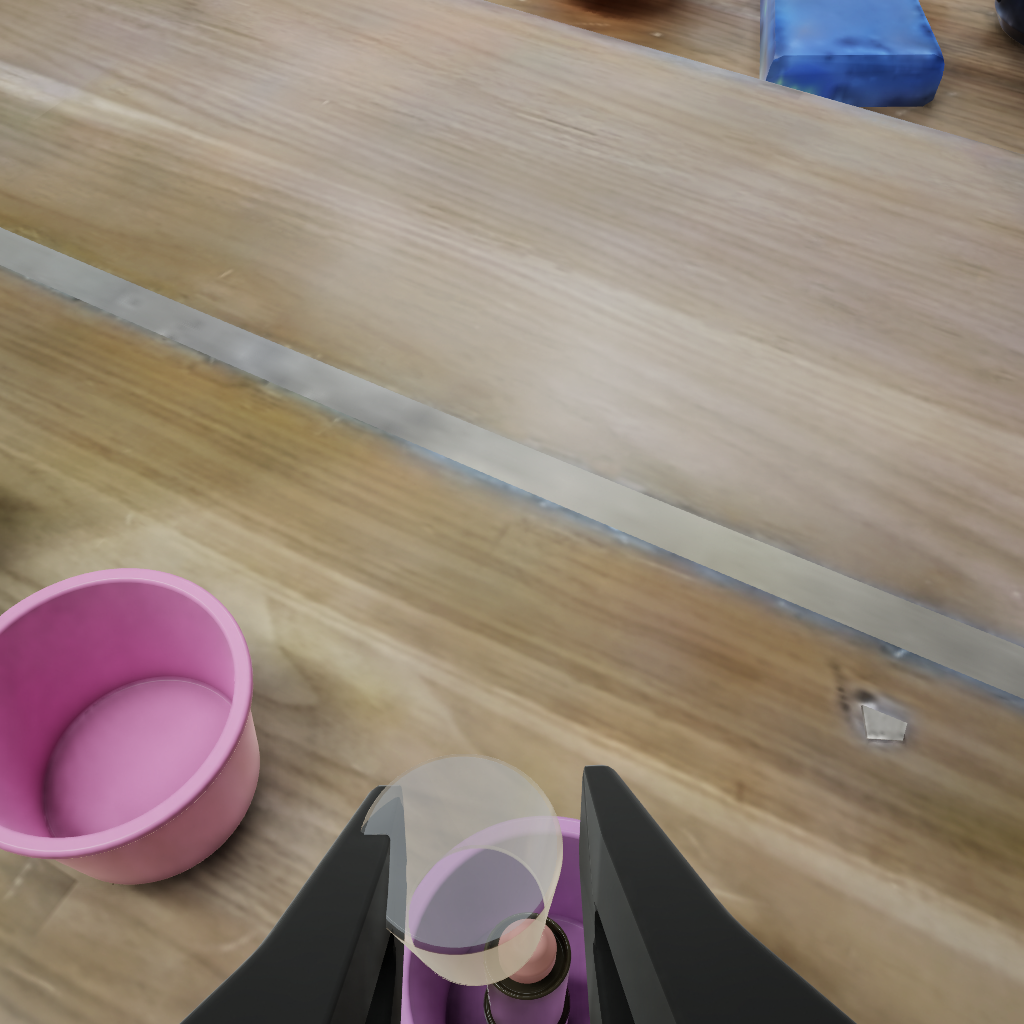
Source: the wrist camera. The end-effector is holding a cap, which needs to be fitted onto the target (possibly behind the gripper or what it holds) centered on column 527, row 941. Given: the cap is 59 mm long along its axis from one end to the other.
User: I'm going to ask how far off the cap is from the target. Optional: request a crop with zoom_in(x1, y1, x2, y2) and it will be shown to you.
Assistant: zoom_in(300, 754, 570, 1024)
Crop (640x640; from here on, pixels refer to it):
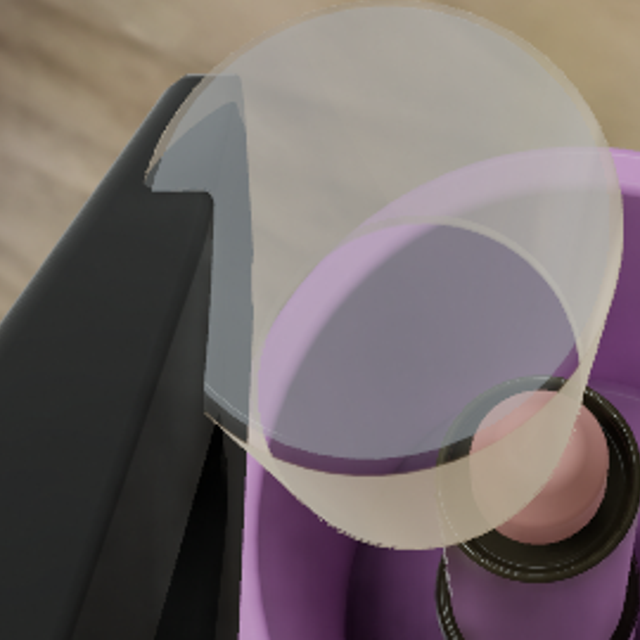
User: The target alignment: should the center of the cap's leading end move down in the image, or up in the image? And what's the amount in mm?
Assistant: up, 3.8 mm
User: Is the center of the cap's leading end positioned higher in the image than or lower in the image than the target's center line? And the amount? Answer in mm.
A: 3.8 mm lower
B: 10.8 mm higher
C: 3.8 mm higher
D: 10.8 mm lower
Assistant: A
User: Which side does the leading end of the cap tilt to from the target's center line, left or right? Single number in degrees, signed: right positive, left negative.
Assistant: -1
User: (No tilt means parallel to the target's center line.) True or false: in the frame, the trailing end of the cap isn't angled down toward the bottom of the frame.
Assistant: False
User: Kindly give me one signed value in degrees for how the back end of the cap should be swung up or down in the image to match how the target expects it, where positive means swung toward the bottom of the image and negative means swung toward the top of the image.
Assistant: -9°
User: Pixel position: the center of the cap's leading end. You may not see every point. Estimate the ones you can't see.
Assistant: (419, 381)
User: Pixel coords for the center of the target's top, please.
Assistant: (539, 443)
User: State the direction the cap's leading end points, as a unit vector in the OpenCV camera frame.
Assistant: [-0.02, 0.47, 0.88]
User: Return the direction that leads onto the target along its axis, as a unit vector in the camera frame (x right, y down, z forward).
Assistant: [0.00, 0.59, 0.80]
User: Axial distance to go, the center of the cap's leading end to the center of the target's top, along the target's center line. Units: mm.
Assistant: Can't tell exactly when looking along the axis: probably 25 to 45 mm. A look from the side would help.
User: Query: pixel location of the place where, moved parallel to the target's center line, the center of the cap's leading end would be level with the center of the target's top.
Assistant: (430, 499)
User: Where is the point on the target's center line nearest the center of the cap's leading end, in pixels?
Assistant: (547, 318)
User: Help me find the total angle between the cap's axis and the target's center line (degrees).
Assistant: 9°
